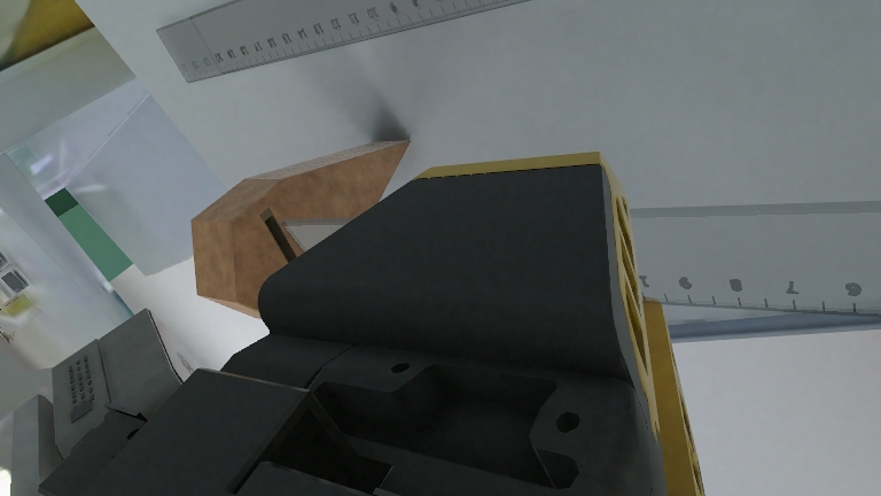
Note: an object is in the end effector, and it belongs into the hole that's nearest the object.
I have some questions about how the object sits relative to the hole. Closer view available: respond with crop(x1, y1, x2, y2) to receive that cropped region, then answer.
crop(190, 190, 330, 330)
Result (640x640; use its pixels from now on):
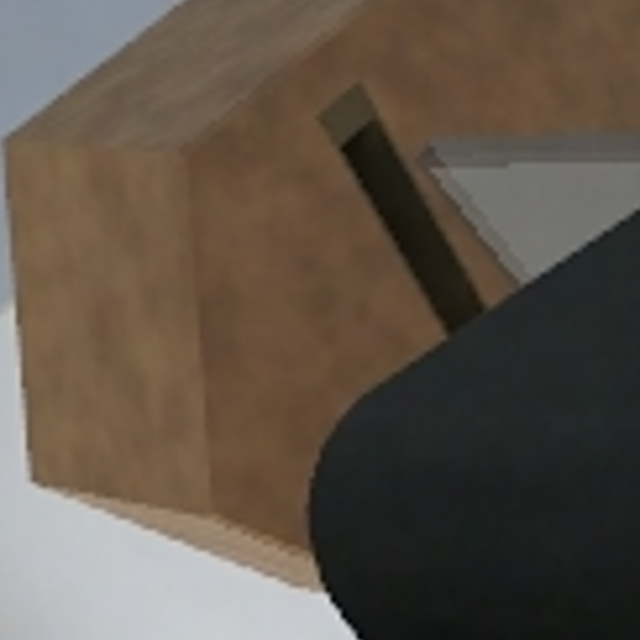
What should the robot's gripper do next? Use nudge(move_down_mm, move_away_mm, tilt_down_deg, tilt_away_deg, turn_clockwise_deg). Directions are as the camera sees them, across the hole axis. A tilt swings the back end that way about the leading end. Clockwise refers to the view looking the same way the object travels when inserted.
nudge(0.7, 6.4, 4, 0, 8)
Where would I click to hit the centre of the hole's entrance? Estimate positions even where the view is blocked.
[451, 293]
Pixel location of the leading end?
[530, 292]
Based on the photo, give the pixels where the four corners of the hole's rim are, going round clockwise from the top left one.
[339, 146], [375, 116], [554, 429], [522, 461]
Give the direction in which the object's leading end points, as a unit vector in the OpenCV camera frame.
[-0.79, -0.01, 0.61]
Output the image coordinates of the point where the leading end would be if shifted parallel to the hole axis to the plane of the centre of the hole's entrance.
[381, 275]
